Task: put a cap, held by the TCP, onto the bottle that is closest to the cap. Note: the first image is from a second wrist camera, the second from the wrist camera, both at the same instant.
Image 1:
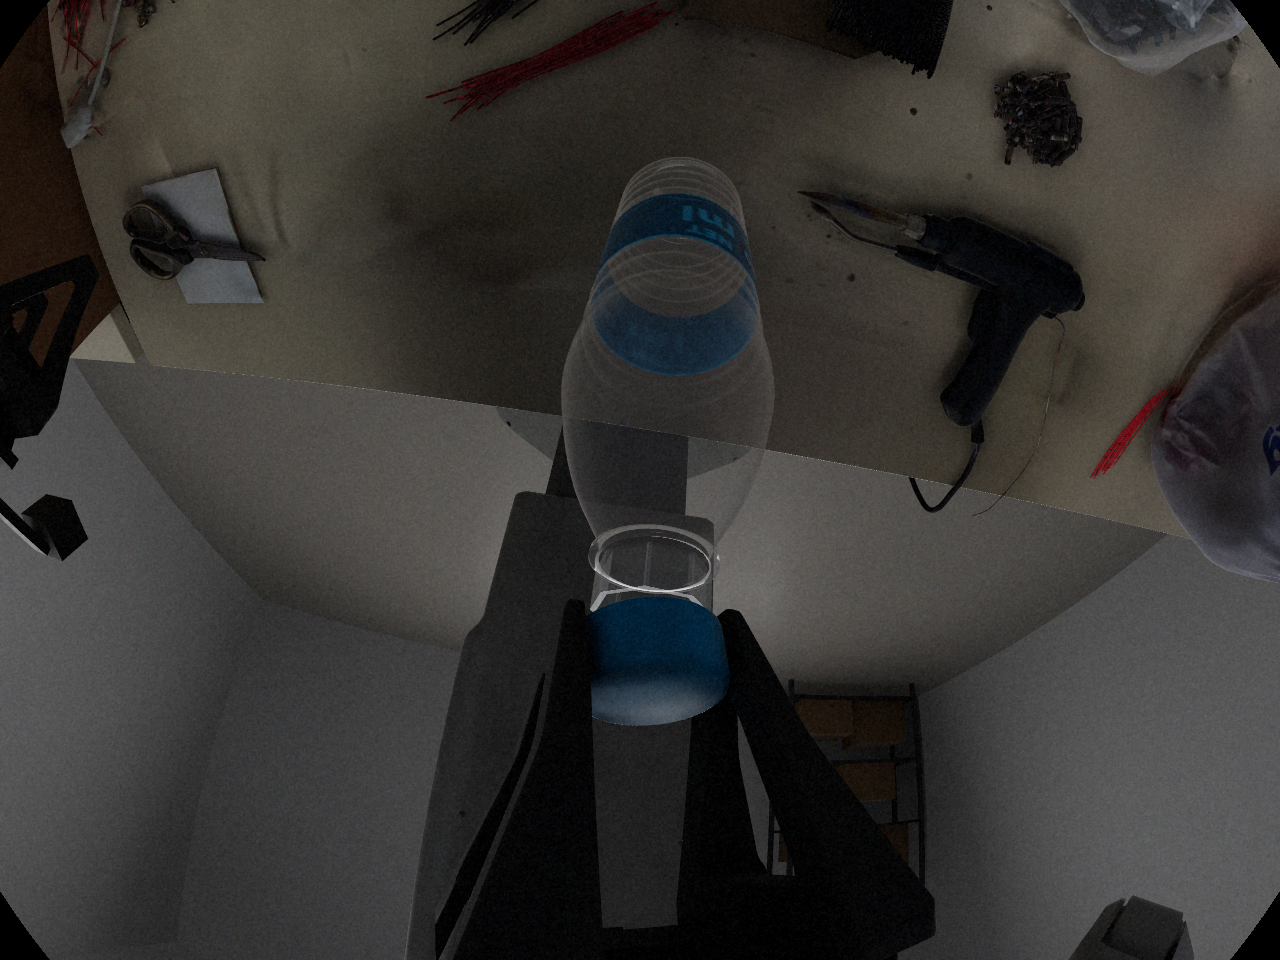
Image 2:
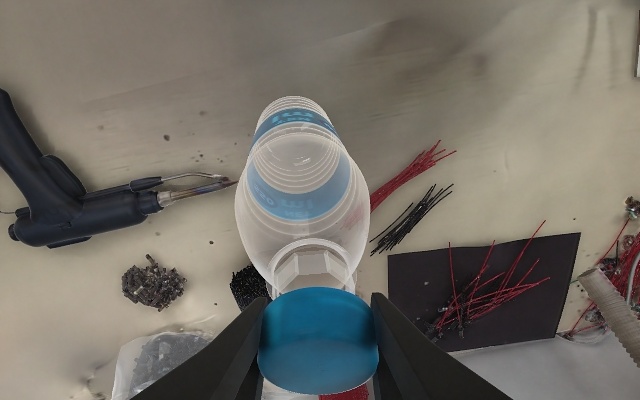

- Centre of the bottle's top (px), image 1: [650, 612]
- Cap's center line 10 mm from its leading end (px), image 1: [650, 680]
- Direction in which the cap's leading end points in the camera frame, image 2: [-0.01, -0.61, 0.79]

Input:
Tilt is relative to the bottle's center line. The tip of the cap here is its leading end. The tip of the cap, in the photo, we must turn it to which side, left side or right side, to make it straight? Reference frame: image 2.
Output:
left

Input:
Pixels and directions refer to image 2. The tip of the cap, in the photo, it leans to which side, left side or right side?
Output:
right
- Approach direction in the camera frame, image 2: [-0.09, -0.41, 0.91]
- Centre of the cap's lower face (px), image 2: [317, 321]
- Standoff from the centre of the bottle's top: 0.0068 m
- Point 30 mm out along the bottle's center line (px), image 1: [637, 745]

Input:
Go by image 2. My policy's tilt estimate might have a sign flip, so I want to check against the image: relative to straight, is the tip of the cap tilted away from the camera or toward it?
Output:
The tip is tilted toward the camera.
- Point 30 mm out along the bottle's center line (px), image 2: [324, 389]
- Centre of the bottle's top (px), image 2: [314, 304]
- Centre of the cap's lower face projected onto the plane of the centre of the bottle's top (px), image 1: [649, 611]
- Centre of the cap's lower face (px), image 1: [646, 639]
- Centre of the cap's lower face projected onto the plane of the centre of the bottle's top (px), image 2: [316, 306]
